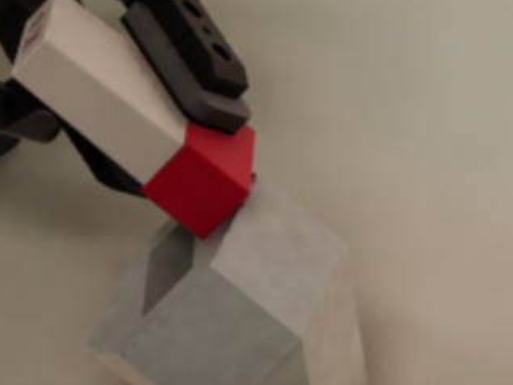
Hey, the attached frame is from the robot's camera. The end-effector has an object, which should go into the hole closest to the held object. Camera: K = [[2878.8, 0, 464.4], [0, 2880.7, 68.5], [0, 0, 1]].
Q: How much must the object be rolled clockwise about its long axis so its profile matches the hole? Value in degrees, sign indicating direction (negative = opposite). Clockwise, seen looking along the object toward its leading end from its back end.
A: -2
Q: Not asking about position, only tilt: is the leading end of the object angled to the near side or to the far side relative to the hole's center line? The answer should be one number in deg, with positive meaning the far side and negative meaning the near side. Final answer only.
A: 0
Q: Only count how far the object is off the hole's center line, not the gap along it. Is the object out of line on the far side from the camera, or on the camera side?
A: On the camera side, 5 mm.
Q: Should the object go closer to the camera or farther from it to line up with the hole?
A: Farther
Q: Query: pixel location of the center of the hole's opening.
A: (170, 260)
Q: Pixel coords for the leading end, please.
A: (230, 185)
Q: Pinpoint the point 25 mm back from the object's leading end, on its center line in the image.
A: (154, 125)
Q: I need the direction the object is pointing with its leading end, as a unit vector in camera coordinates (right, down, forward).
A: [0.74, 0.61, 0.29]
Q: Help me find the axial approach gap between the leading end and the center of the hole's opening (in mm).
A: 1
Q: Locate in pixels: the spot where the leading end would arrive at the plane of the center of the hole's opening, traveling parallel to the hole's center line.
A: (234, 189)
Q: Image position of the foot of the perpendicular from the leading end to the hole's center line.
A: (166, 256)
